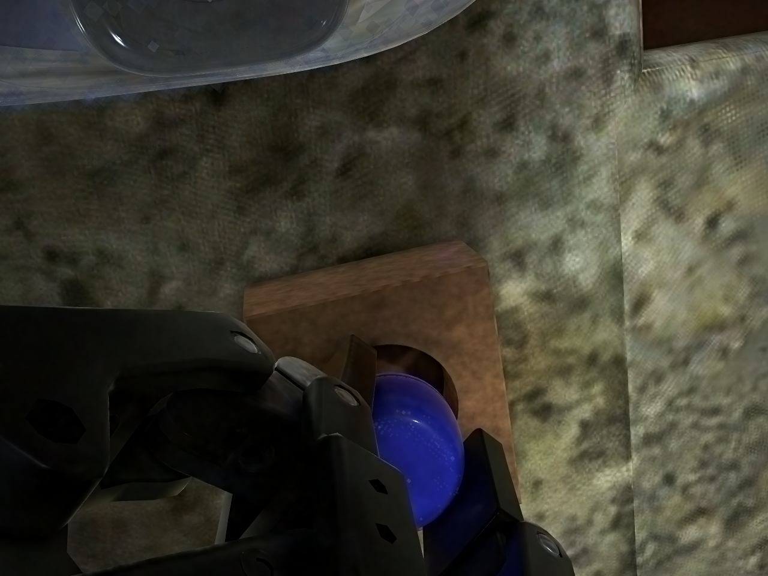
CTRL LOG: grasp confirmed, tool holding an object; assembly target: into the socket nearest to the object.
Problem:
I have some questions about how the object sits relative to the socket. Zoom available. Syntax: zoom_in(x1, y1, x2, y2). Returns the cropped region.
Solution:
zoom_in(190, 276, 490, 576)
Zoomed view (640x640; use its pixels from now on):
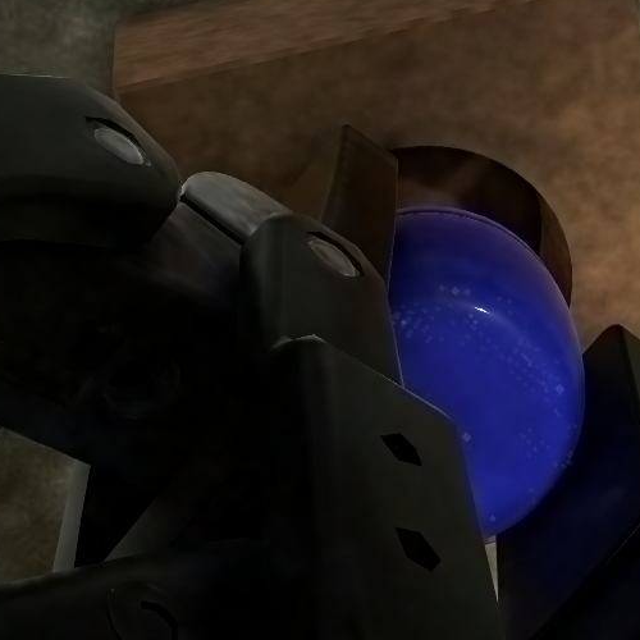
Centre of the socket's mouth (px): (416, 297)
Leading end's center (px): (428, 327)
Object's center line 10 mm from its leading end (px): (429, 366)
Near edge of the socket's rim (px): (363, 157)
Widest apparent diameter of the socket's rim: 323 px
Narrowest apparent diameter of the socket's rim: 285 px
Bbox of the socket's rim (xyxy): [256, 146, 572, 437]
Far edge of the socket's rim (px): (466, 427)
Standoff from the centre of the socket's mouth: 7.4 mm
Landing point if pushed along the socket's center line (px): (417, 296)
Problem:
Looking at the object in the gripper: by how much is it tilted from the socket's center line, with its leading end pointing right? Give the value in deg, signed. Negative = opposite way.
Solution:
+8
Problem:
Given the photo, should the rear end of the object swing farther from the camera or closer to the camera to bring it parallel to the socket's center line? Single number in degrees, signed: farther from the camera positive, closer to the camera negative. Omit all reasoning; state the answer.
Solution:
+8
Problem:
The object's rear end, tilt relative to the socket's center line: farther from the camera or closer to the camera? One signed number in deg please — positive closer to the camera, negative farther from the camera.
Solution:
+8
